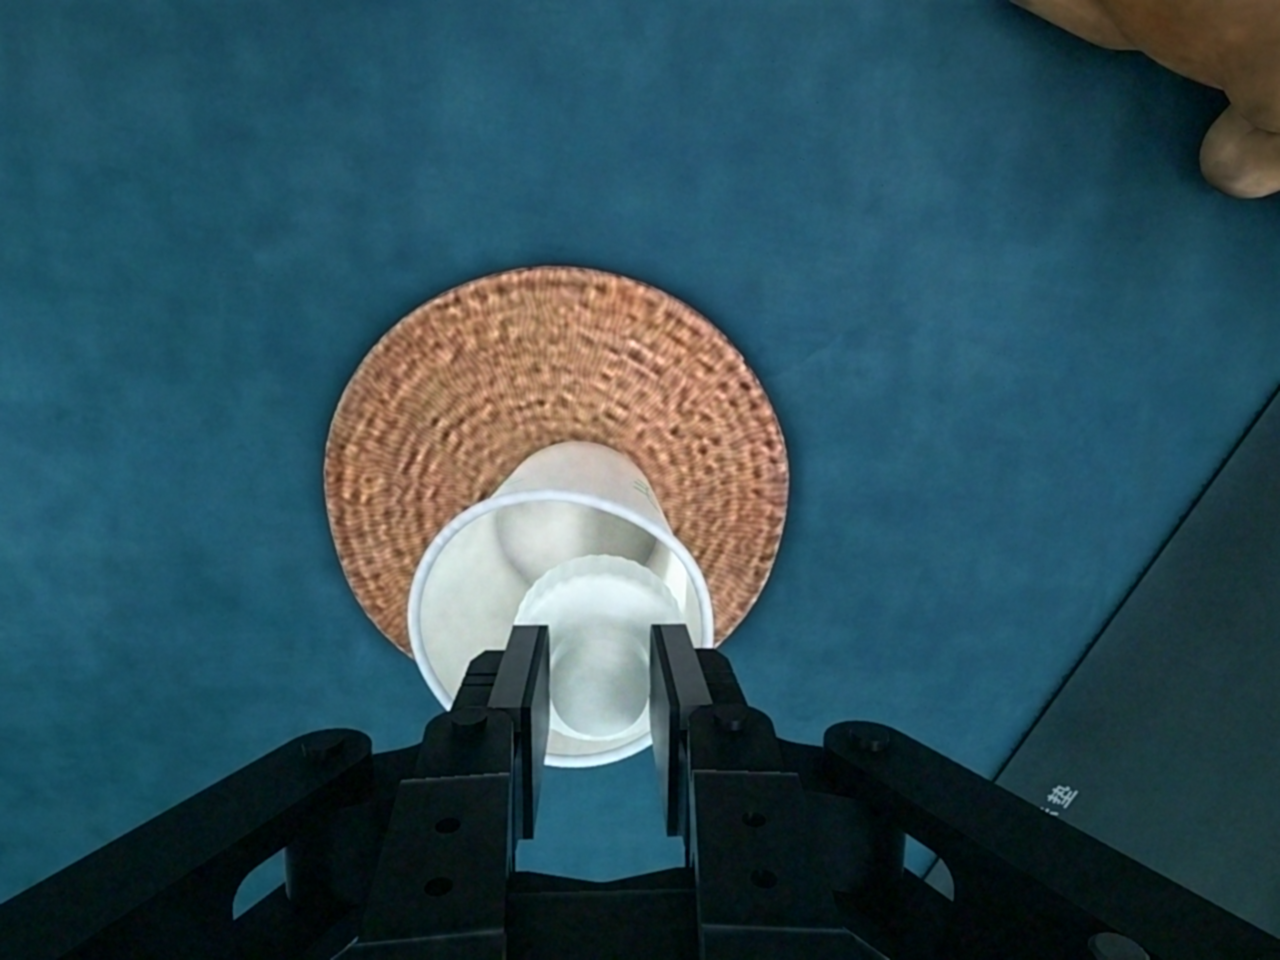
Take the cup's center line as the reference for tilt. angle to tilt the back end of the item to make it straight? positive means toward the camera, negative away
-7°
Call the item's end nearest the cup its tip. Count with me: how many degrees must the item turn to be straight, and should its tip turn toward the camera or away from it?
7 degrees, toward the camera.
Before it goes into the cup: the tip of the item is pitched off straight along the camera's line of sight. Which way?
Away from the lens
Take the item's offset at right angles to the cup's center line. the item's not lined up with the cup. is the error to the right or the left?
to the right
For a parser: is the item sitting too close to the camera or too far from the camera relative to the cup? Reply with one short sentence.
It is too close to the camera.
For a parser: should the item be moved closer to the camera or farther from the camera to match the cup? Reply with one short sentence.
It should be moved farther from the camera.
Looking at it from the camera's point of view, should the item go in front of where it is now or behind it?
behind
